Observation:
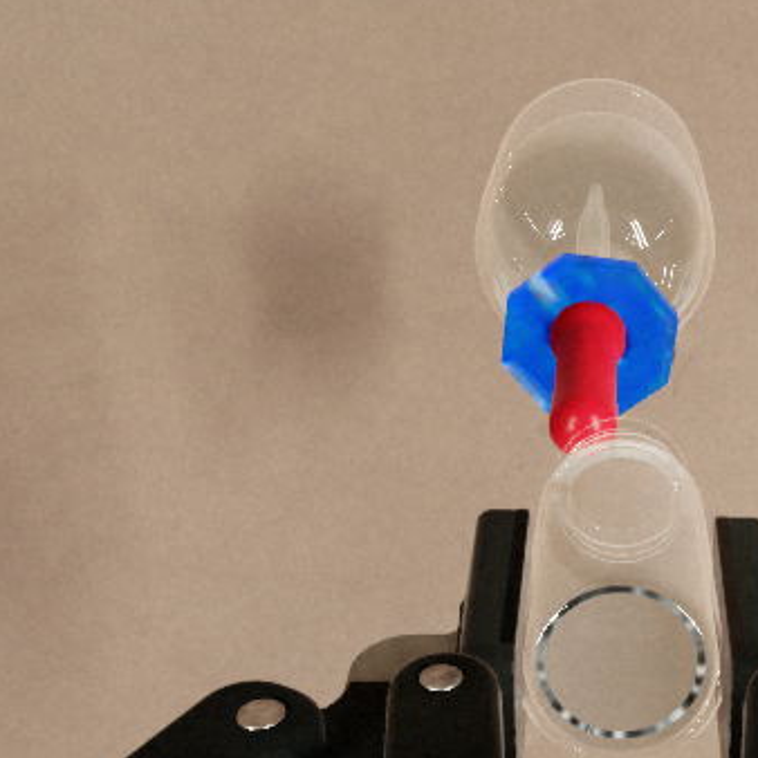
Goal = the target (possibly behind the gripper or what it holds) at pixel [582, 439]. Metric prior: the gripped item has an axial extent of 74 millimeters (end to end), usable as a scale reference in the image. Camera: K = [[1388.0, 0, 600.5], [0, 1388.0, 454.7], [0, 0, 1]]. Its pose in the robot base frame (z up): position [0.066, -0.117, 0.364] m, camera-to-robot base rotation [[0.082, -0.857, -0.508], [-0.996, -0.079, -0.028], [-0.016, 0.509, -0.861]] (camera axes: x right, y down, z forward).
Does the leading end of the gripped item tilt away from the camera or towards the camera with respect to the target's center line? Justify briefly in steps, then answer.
Leading end at [621, 480]
50 mm back along its center line: [621, 597]
If it were straight, that would be at [619, 663]
The difference has a component of 60.9 px towards the camera
At about 5.63 px/mm, that's 60.9 / 5.63 = 10.8 mm
Its rear end leans asin(10.8 / 50) = 12° that way, so its leading end points away from the camera
Answer: Away
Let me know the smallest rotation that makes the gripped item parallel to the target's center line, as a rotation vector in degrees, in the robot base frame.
[1, -12, 0]
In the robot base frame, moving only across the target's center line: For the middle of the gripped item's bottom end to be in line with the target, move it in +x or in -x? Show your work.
Move right ≈ -7.1 mm, along [0.06, -1.00, 0.00]
Move away from the camera ≈ -1.6 mm, along [-1.00, -0.06, 0.00]
x: -7.1 × 0.06 + -1.6 × -1.0 = 1.2 mm
Answer: +x
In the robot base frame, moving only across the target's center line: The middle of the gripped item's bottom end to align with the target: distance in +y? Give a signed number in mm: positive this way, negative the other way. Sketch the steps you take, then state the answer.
Move right ≈ -7.1 mm, along [0.06, -1.00, 0.00]
Move away from the camera ≈ -1.6 mm, along [-1.00, -0.06, 0.00]
y: -7.1 × -1.0 + -1.6 × -0.06 = 7.2 mm
Answer: +7.2
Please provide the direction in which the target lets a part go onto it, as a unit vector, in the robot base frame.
[0.00, 0.00, -1.00]
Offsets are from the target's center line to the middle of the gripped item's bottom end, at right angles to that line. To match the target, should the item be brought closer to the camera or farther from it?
Closer
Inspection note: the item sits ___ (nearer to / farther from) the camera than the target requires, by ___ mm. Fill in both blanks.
Farther from, 1.6 mm
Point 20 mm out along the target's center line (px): [578, 498]
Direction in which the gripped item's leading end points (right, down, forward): [0.01, -0.31, 0.95]
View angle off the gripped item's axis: 19 degrees
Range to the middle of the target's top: 25.1 cm
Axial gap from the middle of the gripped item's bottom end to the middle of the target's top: 11.1 mm
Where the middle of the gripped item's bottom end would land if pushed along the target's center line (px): [621, 448]
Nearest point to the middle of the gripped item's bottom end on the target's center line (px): [580, 471]
